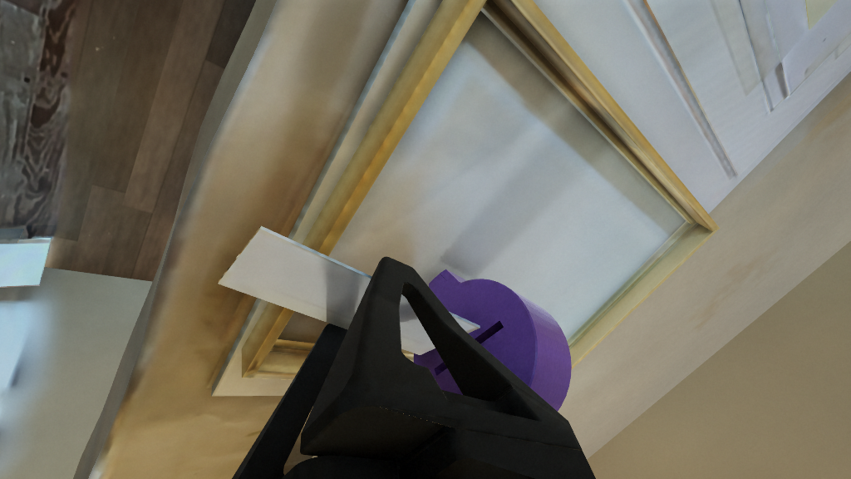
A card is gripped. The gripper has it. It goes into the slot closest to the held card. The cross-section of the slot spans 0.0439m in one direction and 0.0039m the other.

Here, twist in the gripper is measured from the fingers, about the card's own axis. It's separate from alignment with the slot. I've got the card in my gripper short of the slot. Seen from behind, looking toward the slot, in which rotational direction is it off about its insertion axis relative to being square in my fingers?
Clockwise

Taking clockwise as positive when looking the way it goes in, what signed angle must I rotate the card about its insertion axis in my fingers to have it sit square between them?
-16°

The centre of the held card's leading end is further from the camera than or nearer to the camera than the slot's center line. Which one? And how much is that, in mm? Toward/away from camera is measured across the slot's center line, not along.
1 mm further

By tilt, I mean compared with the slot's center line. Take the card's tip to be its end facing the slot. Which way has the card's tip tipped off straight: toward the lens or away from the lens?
Toward the lens, by 11°.

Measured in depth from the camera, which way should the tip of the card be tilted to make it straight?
Away from the camera

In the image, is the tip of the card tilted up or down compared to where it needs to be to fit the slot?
down

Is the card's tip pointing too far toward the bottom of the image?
Yes

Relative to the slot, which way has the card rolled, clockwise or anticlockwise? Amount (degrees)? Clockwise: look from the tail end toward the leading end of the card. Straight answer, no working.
17 degrees clockwise

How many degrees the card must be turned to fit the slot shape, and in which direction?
17° counterclockwise
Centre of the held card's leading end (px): (448, 341)
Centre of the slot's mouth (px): (467, 349)
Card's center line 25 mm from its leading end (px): (405, 324)
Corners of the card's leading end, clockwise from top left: (420, 353), (480, 325), (481, 328), (419, 355)
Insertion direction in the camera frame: [0.65, 0.39, 0.65]
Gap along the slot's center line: 14 mm
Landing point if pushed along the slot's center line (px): (466, 347)
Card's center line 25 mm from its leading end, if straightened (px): (411, 329)
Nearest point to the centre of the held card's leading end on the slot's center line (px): (449, 343)
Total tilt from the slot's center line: 11 degrees
